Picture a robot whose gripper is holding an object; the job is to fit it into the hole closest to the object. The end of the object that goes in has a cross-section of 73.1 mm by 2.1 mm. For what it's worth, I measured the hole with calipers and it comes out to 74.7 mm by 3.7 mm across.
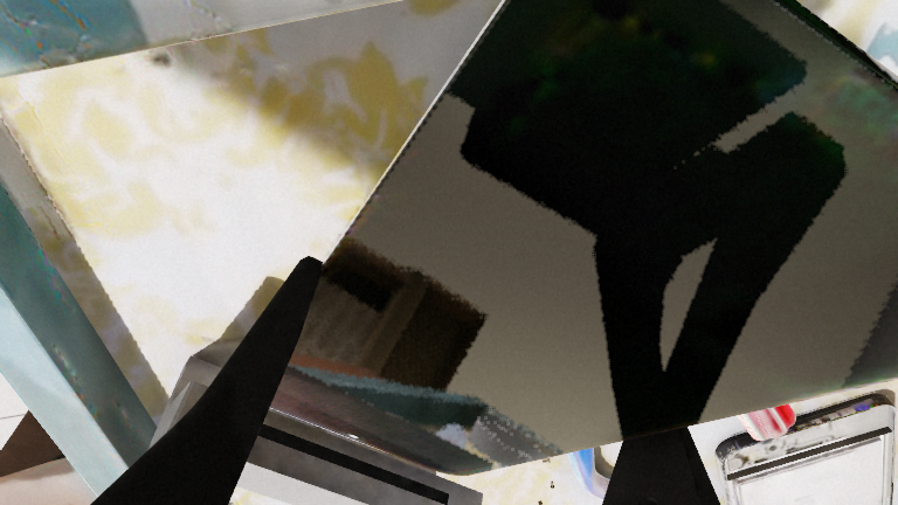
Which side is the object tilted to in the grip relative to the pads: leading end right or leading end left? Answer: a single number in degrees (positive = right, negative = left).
1
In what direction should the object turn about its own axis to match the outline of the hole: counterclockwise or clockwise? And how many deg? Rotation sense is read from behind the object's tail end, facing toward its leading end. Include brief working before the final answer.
Across its leading end, its midline runs from [253, 397] to [438, 469]
Matched to the hole, that would run from [252, 400] to [439, 466]
So it's rolled about 2° clockwise
Final answer: 2° counterclockwise
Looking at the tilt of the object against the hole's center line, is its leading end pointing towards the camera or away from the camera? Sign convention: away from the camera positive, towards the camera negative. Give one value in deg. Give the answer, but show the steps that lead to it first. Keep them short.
If it were straight, the object would be seen about 28° from end-on
It's seen about 19° from end-on
Its tail end leans 28 - 19 = 9° towards the camera, so its leading end points away from the camera
Final answer: 9
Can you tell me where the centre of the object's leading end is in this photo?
[350, 435]
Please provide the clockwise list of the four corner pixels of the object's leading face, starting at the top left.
[254, 394], [439, 466], [438, 473], [251, 401]
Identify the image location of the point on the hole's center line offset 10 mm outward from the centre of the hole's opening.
[364, 456]
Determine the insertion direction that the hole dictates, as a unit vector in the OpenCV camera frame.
[-0.55, 0.44, 0.71]
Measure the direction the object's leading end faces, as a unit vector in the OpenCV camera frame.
[-0.44, 0.40, 0.80]
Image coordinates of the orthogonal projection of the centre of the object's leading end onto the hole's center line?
[360, 458]
